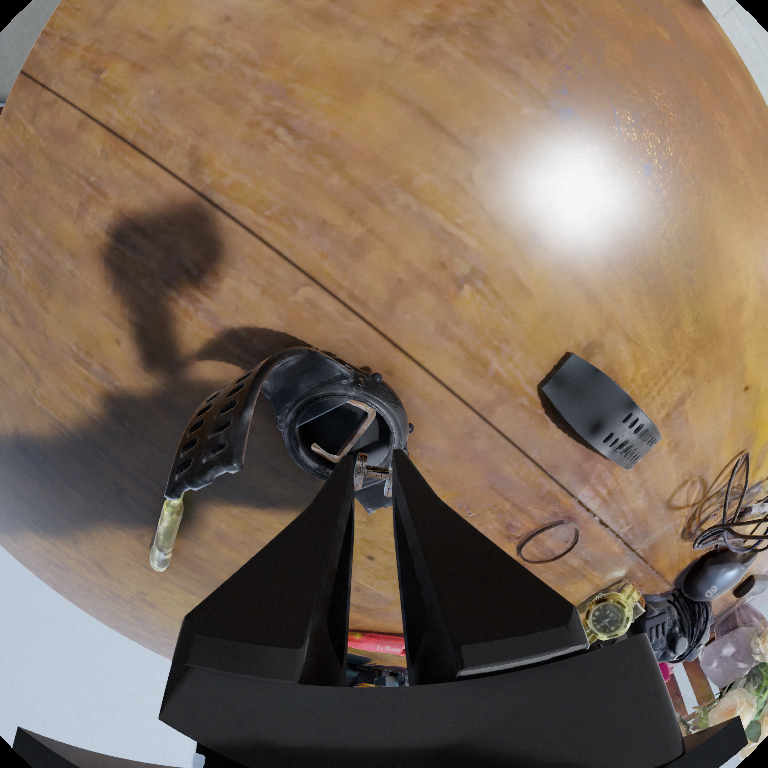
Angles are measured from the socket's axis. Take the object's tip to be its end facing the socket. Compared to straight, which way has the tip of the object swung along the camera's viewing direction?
Away from the camera
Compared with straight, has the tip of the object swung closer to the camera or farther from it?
farther
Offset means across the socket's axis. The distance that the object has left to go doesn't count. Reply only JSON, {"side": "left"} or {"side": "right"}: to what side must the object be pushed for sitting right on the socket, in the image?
{"side": "left"}
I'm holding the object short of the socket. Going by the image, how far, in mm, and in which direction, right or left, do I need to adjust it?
12.4 mm, left
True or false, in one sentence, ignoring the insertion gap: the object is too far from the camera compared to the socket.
False, it is not too far from the camera.
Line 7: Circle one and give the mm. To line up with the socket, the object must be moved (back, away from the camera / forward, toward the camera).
Back, away from the camera, 1.6 mm
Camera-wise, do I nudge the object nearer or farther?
farther
